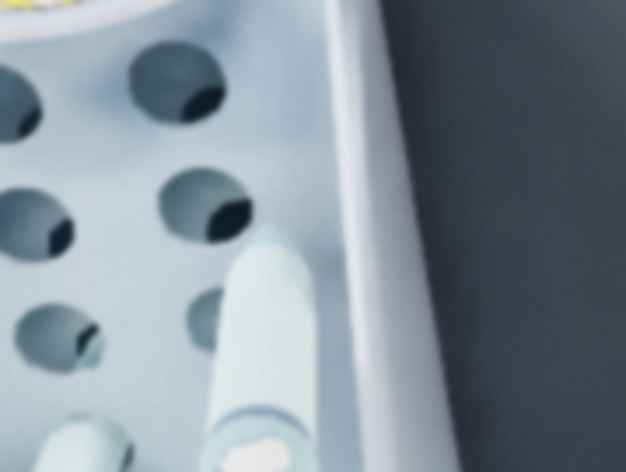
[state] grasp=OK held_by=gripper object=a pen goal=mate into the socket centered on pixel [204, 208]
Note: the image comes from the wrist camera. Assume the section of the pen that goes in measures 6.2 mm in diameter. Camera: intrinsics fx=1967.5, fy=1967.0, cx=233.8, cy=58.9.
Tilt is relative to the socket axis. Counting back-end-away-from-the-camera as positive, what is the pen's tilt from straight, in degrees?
-9 degrees
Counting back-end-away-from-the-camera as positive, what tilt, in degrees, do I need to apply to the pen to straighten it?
9 degrees
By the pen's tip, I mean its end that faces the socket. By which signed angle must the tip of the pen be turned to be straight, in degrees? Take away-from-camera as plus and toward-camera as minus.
-9°
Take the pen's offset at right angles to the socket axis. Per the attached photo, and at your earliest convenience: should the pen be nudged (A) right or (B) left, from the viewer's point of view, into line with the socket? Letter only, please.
B
